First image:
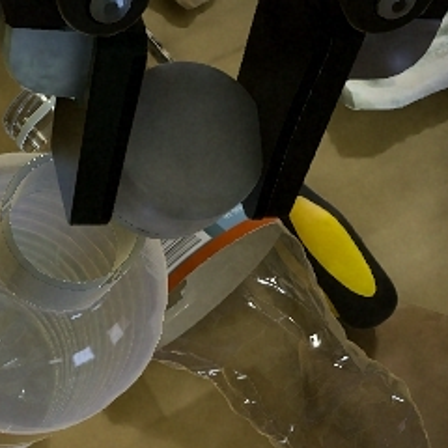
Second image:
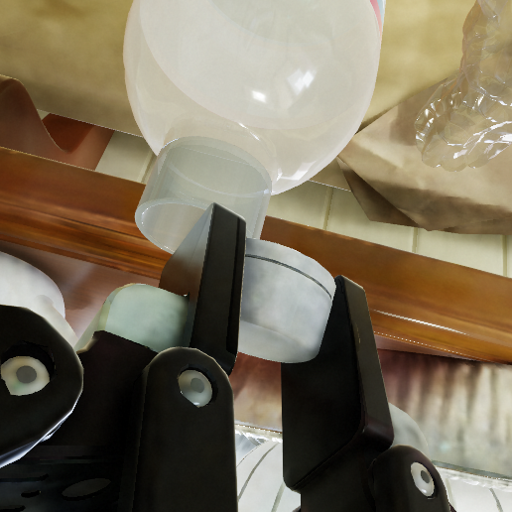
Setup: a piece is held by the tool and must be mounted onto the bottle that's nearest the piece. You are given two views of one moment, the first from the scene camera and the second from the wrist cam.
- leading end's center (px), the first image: (162, 166)
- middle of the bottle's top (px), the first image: (75, 218)
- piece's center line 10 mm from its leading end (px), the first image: (179, 148)
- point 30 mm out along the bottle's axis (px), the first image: (120, 150)
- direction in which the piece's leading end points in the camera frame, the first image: [-0.12, 0.10, 0.99]
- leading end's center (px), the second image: (272, 270)
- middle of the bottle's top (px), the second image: (195, 236)
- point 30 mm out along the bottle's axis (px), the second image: (148, 376)
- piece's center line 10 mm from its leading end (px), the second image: (258, 315)
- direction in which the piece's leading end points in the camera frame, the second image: [0.27, -0.86, 0.44]
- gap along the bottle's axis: 4 mm
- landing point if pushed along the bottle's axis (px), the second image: (276, 255)
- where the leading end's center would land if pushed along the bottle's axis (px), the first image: (156, 173)
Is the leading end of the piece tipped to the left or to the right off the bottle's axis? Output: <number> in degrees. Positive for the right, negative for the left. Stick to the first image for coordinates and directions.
1
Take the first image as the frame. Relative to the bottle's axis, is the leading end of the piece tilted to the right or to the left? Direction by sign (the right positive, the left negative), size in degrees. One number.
1
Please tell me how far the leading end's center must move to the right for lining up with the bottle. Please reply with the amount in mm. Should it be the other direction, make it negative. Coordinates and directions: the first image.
-15
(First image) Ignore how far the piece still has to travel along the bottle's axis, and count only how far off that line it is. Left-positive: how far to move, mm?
15 mm
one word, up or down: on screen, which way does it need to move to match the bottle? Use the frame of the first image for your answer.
down
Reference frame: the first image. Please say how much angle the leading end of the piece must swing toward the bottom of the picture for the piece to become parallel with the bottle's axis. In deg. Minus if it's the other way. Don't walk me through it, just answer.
5
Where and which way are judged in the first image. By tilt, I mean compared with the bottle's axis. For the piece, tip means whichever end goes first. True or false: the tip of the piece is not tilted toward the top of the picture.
False
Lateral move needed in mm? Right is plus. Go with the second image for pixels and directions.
-17 mm
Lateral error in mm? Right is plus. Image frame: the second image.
17 mm
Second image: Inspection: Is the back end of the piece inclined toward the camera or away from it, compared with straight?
The back end is inclined 4° away from the camera.
